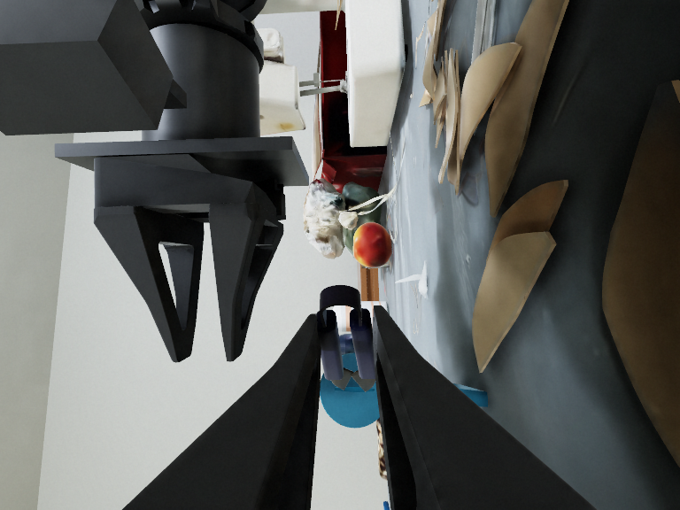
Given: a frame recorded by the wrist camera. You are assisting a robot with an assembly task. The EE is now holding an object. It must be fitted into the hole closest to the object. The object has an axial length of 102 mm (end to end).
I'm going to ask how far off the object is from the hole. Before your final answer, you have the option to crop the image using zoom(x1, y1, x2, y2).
zoom(240, 310, 440, 510)
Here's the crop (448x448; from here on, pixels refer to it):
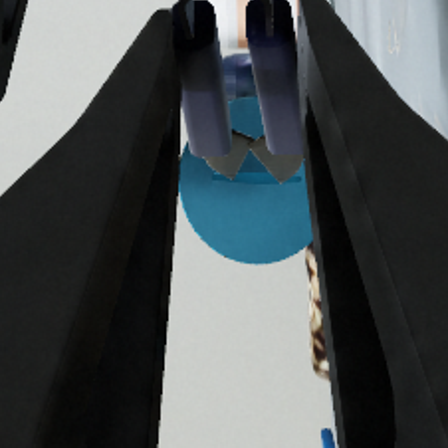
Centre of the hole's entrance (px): (256, 178)
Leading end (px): (256, 181)
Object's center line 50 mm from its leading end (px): (245, 108)
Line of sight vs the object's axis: 14.5°
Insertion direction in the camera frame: [0.02, 0.28, 0.96]
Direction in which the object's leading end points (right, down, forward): [0.08, 0.60, 0.80]

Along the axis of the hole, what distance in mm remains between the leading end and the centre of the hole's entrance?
Can't tell exactly when looking along the axis: roughly 0 to 21 mm. A look from the side would help.
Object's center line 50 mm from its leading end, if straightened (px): (262, 213)
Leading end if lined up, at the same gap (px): (257, 184)
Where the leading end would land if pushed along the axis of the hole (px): (255, 175)

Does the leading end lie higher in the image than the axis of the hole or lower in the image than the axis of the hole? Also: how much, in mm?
Higher, 1 mm

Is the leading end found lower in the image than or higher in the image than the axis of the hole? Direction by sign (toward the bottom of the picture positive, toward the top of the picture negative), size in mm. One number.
-1

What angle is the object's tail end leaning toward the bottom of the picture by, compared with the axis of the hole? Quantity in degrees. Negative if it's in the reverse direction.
-20.1

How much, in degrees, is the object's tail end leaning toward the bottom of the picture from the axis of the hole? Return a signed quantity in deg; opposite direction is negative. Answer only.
-20.1

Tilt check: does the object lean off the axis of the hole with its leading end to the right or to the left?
Right

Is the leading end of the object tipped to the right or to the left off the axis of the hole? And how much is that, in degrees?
Right, 3.2°
